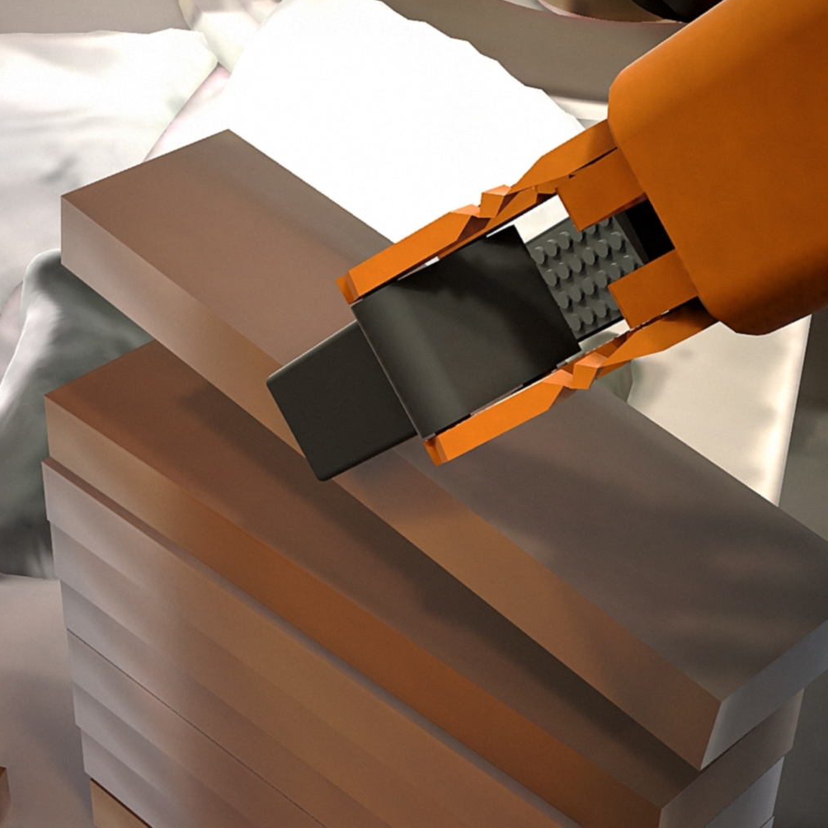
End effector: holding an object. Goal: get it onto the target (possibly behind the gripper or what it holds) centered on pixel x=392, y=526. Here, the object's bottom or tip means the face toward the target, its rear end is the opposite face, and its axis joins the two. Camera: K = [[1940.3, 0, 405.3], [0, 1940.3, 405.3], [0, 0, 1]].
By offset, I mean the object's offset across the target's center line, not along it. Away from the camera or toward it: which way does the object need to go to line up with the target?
away
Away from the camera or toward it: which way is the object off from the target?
toward
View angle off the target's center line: 51°
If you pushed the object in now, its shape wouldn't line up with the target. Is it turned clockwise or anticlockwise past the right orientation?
It's turned clockwise past it.
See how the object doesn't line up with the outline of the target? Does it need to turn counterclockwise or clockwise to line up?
counterclockwise
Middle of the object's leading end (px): [426, 439]
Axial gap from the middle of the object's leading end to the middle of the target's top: 29.8 mm
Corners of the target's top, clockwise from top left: [41, 395], [194, 317], [808, 682], [661, 811]
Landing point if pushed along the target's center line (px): [421, 556]
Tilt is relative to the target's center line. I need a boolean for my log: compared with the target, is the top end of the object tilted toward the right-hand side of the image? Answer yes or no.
yes
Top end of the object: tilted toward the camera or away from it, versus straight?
Toward
